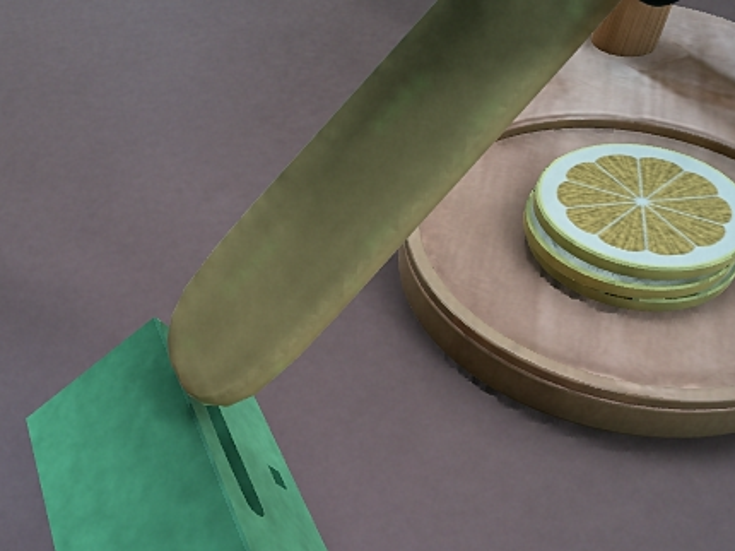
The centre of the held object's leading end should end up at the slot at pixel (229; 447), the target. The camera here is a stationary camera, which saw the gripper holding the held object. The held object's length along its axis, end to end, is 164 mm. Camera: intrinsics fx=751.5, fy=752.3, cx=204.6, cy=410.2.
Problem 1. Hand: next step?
Swing the held object's tail end 10° down in the image and 6° farther from the camera, pivoting on its leading end. Shift the held object 12.9 mm down in the image and 6.9 mm farther from the camera. Then push it straight in.

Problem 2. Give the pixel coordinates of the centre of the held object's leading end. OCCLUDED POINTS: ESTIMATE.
(179, 378)

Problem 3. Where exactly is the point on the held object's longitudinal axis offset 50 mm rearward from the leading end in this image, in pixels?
(436, 95)

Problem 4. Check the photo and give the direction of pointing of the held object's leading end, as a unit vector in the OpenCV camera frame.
[-0.63, 0.67, 0.39]

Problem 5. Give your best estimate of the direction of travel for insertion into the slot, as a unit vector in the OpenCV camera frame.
[-0.77, 0.56, 0.30]

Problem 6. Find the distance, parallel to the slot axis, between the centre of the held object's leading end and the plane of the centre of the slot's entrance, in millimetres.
2.2 mm

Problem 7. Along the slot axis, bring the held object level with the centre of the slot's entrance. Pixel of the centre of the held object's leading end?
(168, 387)
